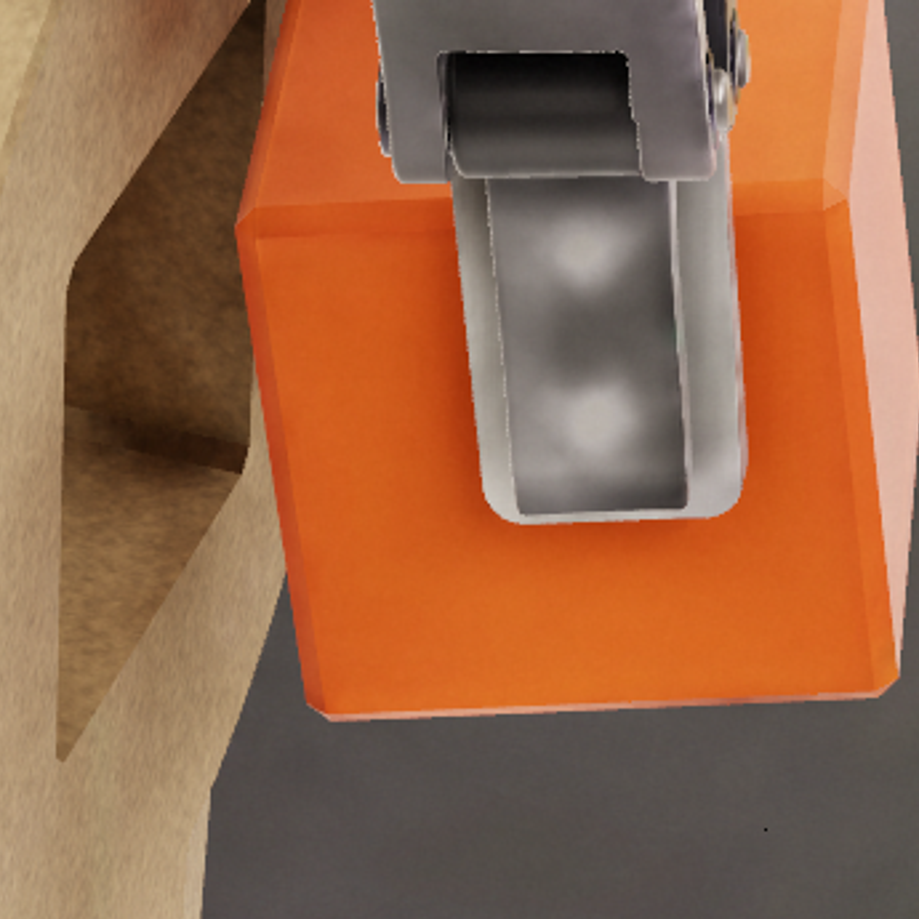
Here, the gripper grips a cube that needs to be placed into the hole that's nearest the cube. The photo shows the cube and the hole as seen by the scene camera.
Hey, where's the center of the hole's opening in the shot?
(162, 373)
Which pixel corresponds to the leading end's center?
(301, 326)
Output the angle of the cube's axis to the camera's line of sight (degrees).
81°
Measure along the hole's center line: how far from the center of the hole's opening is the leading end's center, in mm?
12 mm
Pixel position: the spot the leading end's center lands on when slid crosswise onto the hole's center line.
(296, 402)
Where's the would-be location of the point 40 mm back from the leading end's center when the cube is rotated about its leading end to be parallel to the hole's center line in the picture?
(755, 424)
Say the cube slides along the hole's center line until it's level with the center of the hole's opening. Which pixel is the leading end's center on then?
(165, 297)
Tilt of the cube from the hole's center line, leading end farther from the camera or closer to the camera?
closer
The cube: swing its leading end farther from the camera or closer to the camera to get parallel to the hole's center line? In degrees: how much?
farther, 5°
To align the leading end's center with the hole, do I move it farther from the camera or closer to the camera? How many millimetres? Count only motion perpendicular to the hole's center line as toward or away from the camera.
farther, 4 mm
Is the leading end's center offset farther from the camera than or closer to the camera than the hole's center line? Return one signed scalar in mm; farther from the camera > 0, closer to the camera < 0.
-4
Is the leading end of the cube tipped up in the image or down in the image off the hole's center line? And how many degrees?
down, 15°
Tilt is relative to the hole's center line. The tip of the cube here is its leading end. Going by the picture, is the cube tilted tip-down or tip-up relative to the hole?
tip-down
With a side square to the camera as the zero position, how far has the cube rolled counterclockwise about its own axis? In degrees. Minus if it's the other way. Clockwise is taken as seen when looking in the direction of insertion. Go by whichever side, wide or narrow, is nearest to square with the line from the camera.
30
